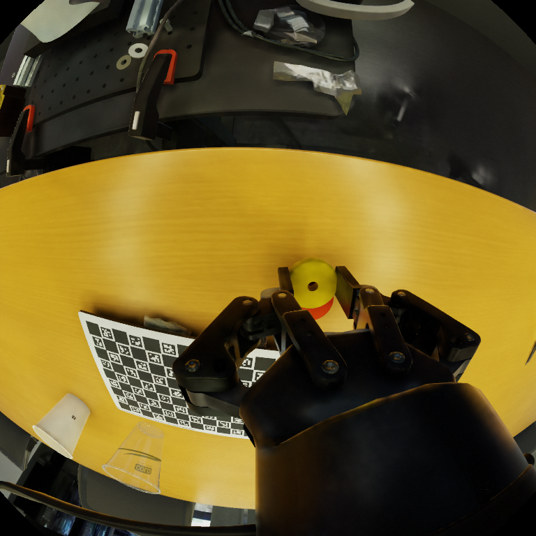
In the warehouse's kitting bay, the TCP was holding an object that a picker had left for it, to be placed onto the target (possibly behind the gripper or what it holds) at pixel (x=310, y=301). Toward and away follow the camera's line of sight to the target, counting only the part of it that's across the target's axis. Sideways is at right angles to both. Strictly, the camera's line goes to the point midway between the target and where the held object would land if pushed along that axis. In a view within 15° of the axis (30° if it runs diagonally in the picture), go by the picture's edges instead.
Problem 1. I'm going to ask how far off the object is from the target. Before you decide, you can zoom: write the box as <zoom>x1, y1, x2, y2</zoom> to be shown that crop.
<zoom>200, 200, 370, 370</zoom>
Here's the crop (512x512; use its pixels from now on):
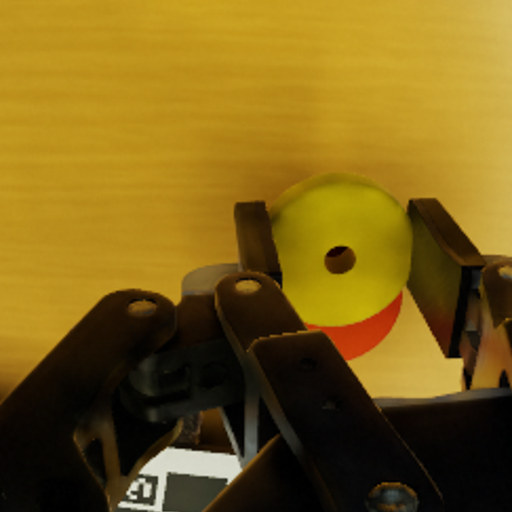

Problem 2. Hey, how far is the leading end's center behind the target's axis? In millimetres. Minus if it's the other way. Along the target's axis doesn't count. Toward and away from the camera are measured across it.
-18

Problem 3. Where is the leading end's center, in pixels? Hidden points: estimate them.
(332, 243)

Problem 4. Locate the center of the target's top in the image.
(333, 304)

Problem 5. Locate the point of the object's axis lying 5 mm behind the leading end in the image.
(336, 252)

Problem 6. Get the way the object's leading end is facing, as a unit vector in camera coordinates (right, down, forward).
[-0.02, -0.39, 0.92]

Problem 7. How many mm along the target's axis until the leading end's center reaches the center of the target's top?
4 mm

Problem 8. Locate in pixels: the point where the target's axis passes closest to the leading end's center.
(335, 311)

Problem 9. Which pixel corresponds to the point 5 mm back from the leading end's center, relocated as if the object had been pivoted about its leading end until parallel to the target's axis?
(336, 251)

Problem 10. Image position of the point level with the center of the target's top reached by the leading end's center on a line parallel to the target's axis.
(330, 237)

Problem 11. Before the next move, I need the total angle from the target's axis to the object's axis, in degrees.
3.7°
